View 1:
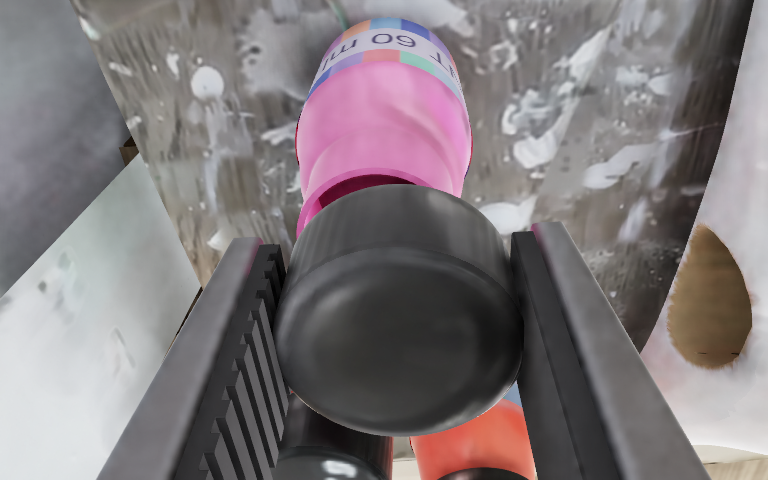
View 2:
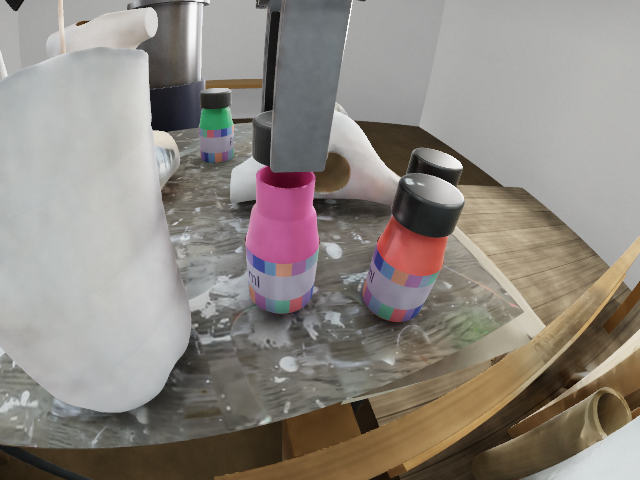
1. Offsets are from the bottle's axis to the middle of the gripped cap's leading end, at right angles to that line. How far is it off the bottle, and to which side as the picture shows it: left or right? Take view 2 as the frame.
1.2 mm to the right

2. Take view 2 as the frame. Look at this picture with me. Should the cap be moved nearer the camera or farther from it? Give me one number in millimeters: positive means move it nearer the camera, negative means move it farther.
+4.2 mm

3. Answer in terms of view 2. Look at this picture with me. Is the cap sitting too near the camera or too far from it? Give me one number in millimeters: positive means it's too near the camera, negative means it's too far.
-4.2 mm

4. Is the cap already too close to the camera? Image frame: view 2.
No
